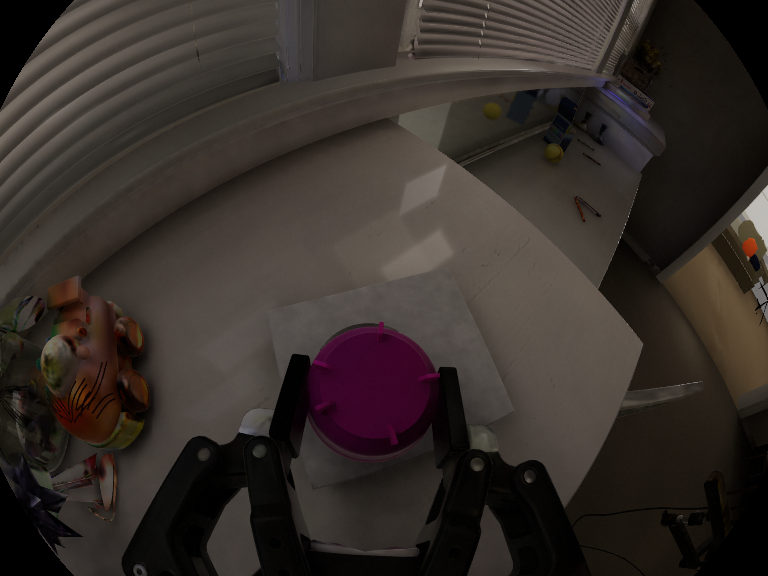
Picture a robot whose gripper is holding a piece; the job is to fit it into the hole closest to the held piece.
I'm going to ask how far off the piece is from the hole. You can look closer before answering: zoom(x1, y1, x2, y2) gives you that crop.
zoom(210, 240, 500, 530)
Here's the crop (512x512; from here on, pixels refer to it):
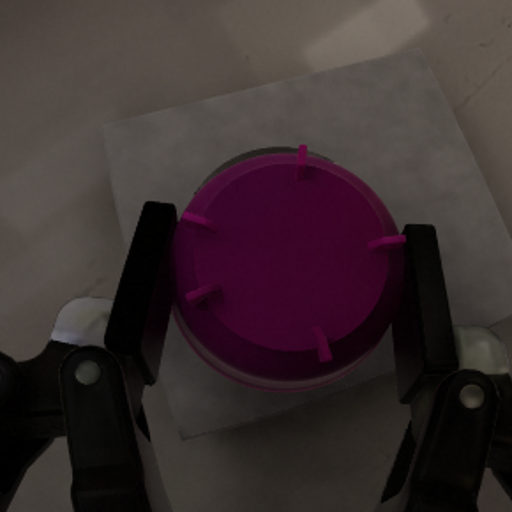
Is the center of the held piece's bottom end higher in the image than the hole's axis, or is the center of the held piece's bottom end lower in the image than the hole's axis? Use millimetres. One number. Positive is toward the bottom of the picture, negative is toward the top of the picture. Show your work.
Lower end at [283, 278], hole at [283, 241]
Gap along the axis ≈ 23.5 mm
Pushed straight in, it lands at [277, 288]
Its miss has a component of 47.4 px toward the bottom of the picture
Scale that way ≈ 3.18 px/mm
Offset = 47.4 / 3.18 = 14.9 mm
Answer: 14.9
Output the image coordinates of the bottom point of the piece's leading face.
[282, 392]
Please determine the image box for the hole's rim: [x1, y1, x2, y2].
[180, 146, 383, 343]
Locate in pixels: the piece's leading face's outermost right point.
[396, 277]
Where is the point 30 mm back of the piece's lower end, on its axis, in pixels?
[291, 255]
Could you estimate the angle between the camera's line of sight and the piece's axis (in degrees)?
10°
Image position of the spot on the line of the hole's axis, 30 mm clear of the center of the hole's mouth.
[292, 217]
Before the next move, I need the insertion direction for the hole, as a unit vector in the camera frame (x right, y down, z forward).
[-0.12, 0.49, 0.87]
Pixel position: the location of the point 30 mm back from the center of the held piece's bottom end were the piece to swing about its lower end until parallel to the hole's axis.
[294, 258]
